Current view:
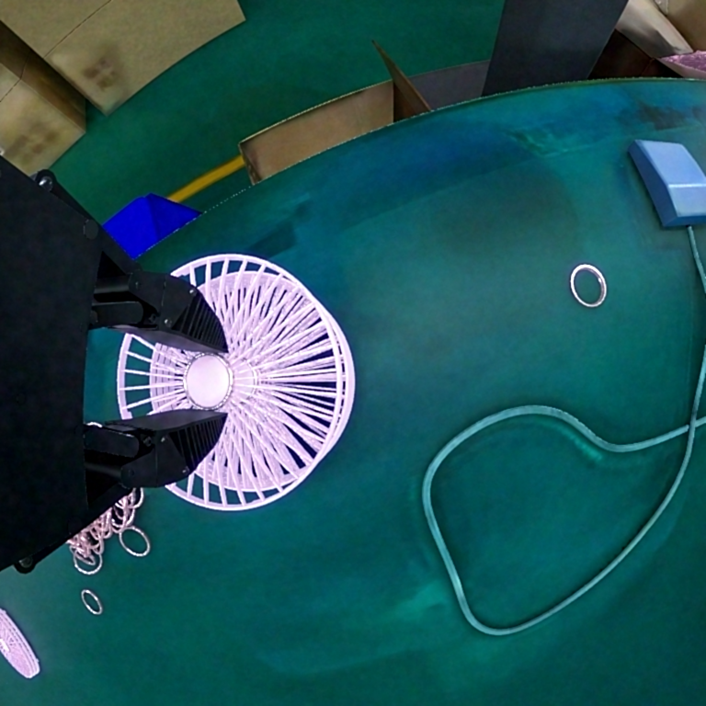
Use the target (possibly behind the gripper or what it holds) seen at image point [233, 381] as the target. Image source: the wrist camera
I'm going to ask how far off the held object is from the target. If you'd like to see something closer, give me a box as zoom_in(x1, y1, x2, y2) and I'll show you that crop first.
zoom_in(50, 240, 400, 590)
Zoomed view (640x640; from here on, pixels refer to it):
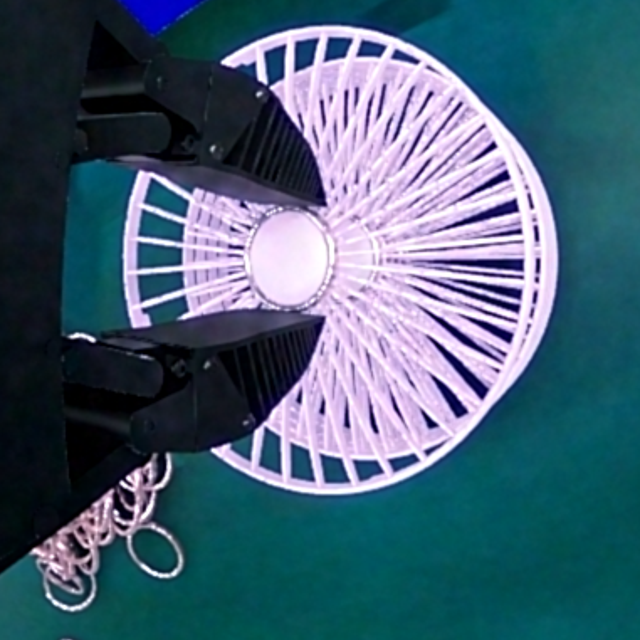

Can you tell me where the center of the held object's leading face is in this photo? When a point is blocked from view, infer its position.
[306, 259]

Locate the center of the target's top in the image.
[336, 257]

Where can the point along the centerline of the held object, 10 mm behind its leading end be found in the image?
[290, 258]

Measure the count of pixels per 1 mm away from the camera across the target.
2.6

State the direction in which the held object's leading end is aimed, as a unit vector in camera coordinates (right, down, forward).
[0.12, 0.09, 0.99]

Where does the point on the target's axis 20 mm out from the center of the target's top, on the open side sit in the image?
[309, 257]

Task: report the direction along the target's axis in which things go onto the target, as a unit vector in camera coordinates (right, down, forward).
[0.11, 0.08, 0.99]

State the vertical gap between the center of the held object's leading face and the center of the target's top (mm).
22.9 mm

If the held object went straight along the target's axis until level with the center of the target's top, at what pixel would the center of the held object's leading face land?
[338, 259]

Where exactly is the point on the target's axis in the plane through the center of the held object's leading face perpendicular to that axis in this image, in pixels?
[304, 257]

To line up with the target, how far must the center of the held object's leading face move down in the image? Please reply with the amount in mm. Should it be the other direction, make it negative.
-0.6

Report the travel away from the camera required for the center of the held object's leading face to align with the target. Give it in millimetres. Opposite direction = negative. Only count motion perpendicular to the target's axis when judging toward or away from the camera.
+0.5
